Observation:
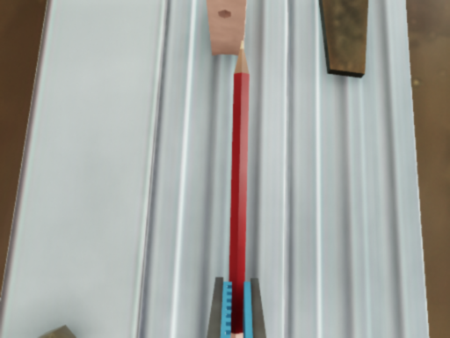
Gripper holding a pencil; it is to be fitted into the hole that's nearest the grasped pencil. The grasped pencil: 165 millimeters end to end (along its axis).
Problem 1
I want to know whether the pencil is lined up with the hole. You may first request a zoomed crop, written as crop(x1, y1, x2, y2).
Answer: crop(160, 0, 300, 140)
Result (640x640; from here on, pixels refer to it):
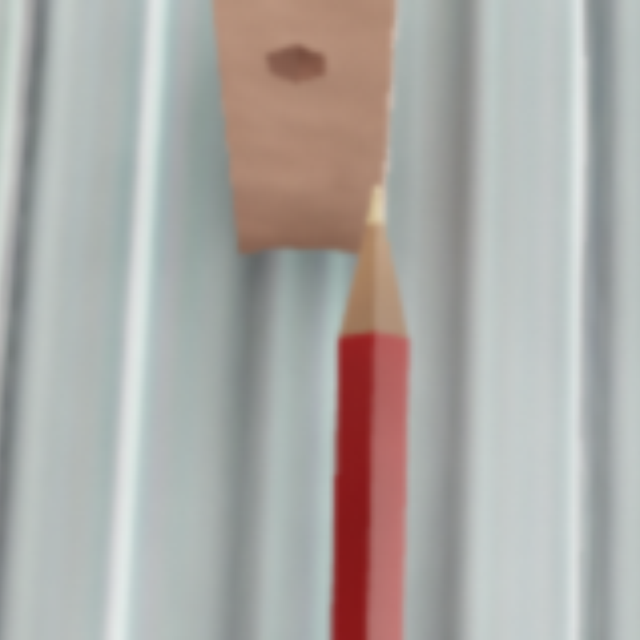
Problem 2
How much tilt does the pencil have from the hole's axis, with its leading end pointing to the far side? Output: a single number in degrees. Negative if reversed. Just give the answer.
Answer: -9.0
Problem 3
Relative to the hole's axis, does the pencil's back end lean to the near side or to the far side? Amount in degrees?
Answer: Far side, 9.0°
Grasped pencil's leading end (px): (376, 186)
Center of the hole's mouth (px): (296, 64)
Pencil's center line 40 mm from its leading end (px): (367, 580)
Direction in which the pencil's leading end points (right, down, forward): [0.02, -1.00, 0.03]
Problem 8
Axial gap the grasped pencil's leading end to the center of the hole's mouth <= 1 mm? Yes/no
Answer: No
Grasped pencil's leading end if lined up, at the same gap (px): (290, 185)
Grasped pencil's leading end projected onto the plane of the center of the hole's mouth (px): (381, 64)
